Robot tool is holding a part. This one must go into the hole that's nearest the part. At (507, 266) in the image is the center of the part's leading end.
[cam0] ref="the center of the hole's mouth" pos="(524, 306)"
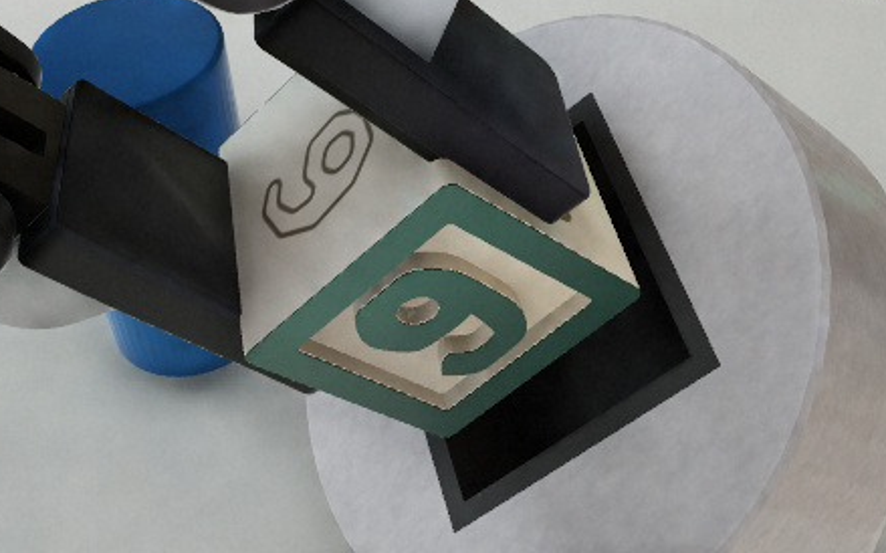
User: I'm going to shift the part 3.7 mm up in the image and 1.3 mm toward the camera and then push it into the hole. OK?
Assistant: Not yet. That move goes the wrong way. Tilt the part's tail end 4.5° down in the image and 6.0° toward the camera, pivoting on its leading end. Roll it 2.3° clockwise, as seen from its tail end. Shift the part 3.7 mm down in the image and 1.3 mm toward the camera. Then guide it straight in.

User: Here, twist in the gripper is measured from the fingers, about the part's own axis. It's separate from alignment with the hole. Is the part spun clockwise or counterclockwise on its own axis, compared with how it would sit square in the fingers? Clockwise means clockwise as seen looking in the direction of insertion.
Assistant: Counterclockwise

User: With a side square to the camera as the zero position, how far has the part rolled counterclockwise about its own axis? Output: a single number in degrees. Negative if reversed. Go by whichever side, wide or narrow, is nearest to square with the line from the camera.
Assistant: -32.9
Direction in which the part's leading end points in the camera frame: [0.68, 0.41, 0.62]
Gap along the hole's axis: 3.9 mm
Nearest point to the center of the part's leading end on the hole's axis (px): (504, 299)
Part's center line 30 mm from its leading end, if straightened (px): (326, 192)
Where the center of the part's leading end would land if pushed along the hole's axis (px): (527, 274)
